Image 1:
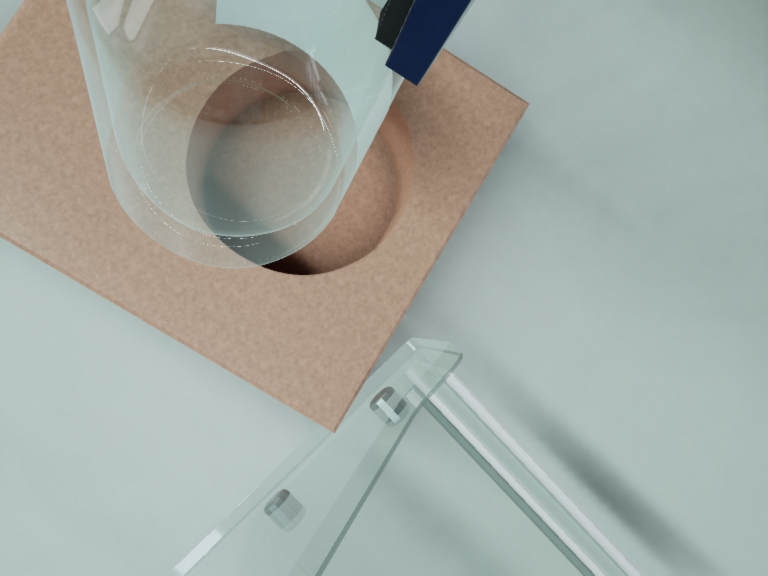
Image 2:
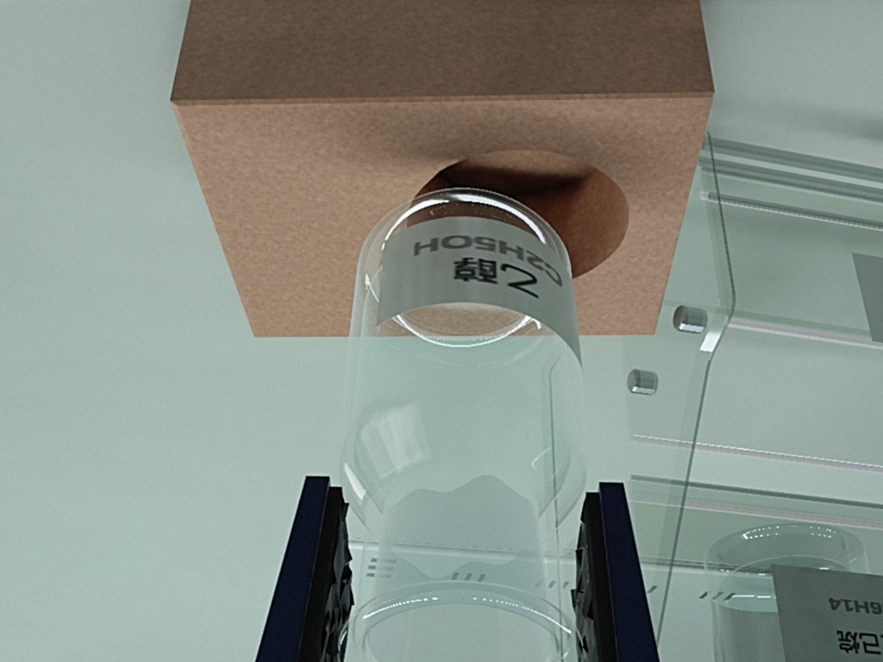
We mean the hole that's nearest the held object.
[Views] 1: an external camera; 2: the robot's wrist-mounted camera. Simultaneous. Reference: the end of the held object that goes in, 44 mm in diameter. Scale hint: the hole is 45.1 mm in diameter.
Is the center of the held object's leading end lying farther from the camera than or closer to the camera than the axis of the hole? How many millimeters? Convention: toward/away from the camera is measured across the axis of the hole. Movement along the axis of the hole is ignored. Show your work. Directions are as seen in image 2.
Image 2: leading end at (463, 271), hole at (516, 226)
Image 1: leading end at (230, 161), hole at (302, 162)
Let g be the gap along the axis, d the offset away from image 2's camera, and s the offset to the right in image 2
s ≈ -11.0 mm
In image 2 it looks 8.9 mm out along the axis: 0.79 g + 0.61 d + 0.02 s = 8.9
In image 1 it looks -0.4 mm out along the axis: 0.22 g - 0.85 d - 0.48 s = -0.4
Solving: g = 5.3 mm, d = 8.1 mm
Answer: 8.1 mm farther

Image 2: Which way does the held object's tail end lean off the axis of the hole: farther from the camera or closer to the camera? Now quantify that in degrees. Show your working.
If it were straight, the held object would be seen about 55° from end-on
It's seen about 40° from end-on
Its tail end leans 55 - 40 = 15° closer to the camera, so its leading end points farther from the camera
Answer: 15° closer

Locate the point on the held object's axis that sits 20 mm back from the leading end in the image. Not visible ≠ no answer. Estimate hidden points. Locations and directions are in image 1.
(236, 109)

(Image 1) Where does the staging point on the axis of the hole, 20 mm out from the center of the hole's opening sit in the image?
(303, 136)

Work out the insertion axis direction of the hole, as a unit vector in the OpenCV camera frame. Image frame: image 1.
[-0.12, 0.05, 0.99]

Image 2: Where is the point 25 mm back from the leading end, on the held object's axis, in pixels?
(462, 356)

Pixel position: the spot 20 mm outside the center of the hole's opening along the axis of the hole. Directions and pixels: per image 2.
(518, 308)

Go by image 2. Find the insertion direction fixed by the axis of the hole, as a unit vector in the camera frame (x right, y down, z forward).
[0.02, -0.85, 0.53]

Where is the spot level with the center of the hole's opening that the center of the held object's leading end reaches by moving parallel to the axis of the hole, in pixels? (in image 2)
(463, 250)

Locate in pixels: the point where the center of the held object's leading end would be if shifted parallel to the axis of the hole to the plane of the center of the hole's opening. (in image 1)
(233, 167)
